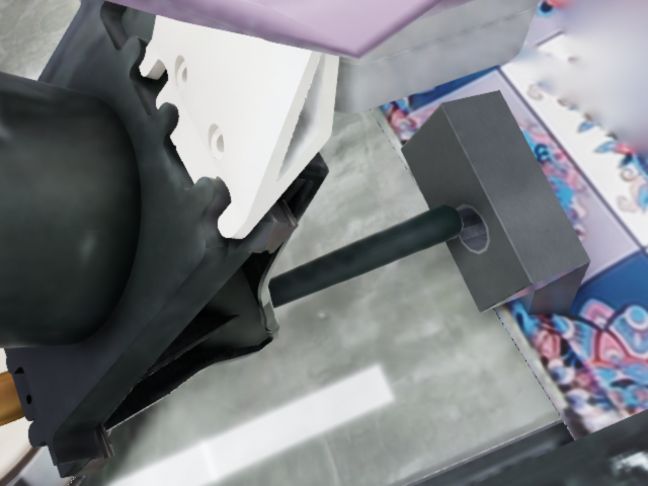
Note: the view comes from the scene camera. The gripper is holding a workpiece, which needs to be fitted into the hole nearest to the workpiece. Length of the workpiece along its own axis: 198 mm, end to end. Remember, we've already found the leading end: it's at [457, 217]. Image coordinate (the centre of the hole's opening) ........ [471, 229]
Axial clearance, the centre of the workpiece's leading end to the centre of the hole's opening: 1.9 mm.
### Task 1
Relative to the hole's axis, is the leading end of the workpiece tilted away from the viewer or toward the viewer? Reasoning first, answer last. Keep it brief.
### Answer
If it were straight, the workpiece would be seen about 52° from end-on
It's seen about 60° from end-on
Its rear end leans 60 - 52 = 8° away from the viewer, so its leading end points toward the viewer
Final answer: toward

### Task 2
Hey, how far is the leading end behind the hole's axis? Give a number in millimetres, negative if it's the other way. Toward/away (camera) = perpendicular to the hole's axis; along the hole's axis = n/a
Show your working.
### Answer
Leading end at [457, 217], hole at [471, 229]
Gap along the axis ≈ 1.9 mm
Pushed straight in, it lands at [461, 216]
Its miss has a component of 5.6 px away from the viewer
Scale that way ≈ 1.69 px/mm
Offset = 5.6 / 1.69 = 3.3 mm
Final answer: 3.3

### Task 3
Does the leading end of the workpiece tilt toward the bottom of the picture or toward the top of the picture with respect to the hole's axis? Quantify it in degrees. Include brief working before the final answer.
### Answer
Leading end at [457, 217]
50 mm back along its center line: [340, 264]
If it were straight, that would be at [344, 253]
The difference has a component of 9.8 px toward the bottom of the picture
At about 2.91 px/mm, that's 9.8 / 2.91 = 3.4 mm
Its rear end leans asin(3.4 / 50) = 4° that way, so its leading end points toward the top of the picture
Final answer: up, 4 deg

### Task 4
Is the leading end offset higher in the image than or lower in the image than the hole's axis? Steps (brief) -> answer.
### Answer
Leading end at [457, 217], hole at [471, 229]
Gap along the axis ≈ 1.9 mm
Pushed straight in, it lands at [461, 216]
Its miss has a component of 15.3 px toward the top of the picture
Scale that way ≈ 2.7 px/mm
Offset = 15.3 / 2.7 = 5.7 mm
Final answer: higher
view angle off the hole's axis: 52 deg
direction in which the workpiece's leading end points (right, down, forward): [0.88, -0.34, 0.34]
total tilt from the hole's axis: 8 deg
